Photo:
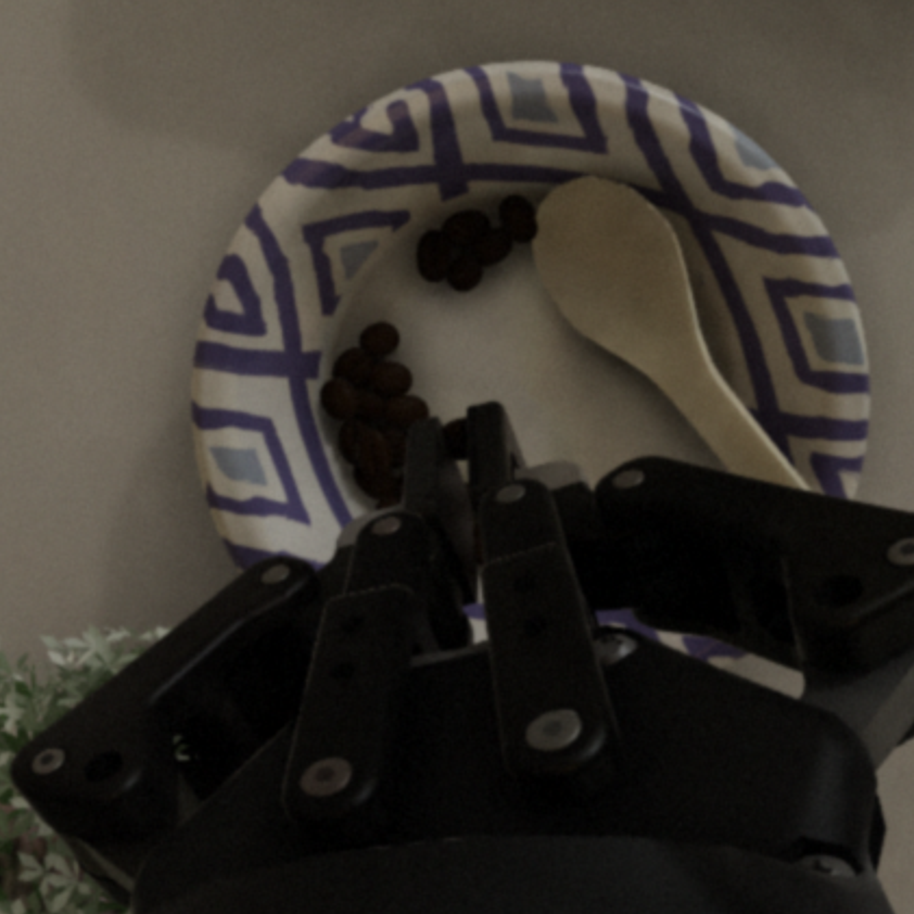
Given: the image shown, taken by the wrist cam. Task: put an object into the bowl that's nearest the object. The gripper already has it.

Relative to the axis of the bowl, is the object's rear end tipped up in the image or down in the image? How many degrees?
Down, 16°
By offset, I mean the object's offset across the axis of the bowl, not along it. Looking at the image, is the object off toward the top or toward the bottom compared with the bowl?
It's off toward the bottom of the image.
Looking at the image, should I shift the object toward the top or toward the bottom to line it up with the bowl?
Shift it toward the top of the image.
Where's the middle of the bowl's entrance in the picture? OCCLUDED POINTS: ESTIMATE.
[544, 407]
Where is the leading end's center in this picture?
[463, 434]
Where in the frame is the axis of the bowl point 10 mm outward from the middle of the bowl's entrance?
[549, 412]
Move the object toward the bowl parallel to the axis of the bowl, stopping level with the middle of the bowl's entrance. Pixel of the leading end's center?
[462, 430]
